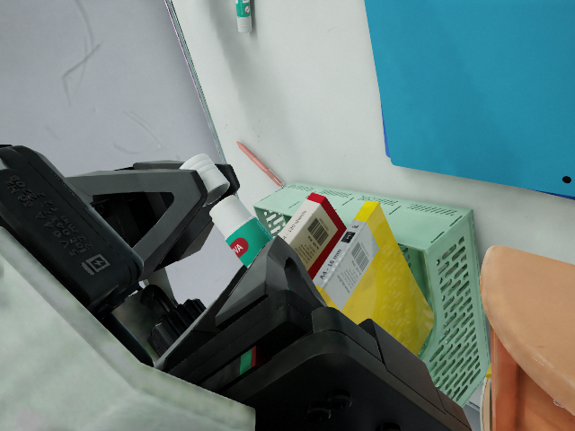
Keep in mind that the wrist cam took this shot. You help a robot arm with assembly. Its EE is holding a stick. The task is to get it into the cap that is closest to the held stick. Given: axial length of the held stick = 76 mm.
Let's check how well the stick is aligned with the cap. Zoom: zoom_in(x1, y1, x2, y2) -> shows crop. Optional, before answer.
zoom_in(170, 170, 270, 270)
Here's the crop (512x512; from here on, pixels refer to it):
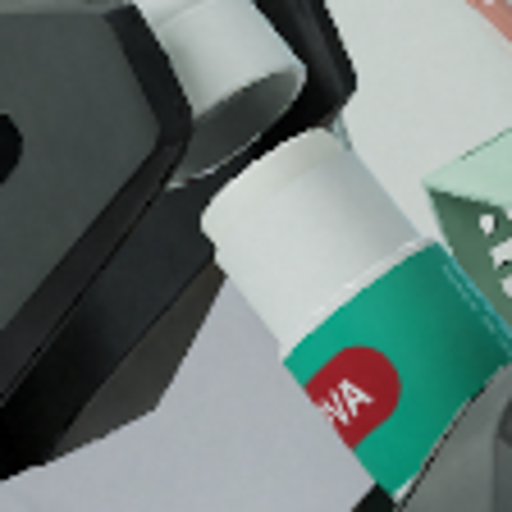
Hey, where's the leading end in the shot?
(262, 174)
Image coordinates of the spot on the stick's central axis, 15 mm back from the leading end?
(355, 293)
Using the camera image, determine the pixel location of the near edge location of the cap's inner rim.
(211, 107)
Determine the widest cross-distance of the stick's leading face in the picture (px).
160 px
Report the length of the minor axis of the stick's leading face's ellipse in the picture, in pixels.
31 px
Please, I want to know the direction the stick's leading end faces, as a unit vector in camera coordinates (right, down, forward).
[-0.62, -0.78, 0.07]
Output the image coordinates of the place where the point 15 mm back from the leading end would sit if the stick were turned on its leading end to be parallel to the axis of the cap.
(354, 292)
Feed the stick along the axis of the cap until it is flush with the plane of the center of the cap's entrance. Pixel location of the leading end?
(217, 118)
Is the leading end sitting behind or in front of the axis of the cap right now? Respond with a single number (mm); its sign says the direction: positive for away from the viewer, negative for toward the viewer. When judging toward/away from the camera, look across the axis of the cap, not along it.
-4.8
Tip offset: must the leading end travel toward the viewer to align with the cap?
no
